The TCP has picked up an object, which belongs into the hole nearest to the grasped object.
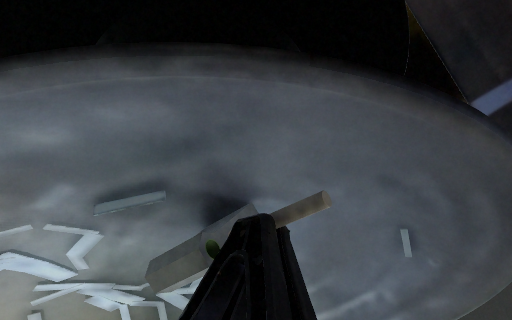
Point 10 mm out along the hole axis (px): [233, 239]
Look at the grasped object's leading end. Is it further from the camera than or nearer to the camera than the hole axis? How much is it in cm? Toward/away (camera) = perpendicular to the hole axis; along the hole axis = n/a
0.32 cm nearer
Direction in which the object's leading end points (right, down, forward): [-0.77, 0.41, 0.49]
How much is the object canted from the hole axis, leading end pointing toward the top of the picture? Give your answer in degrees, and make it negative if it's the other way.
3
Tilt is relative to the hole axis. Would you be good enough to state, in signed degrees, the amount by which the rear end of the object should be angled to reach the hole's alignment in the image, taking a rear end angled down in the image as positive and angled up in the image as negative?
-3°
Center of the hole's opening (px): [213, 249]
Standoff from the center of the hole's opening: 1.26 cm
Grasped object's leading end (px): [232, 238]
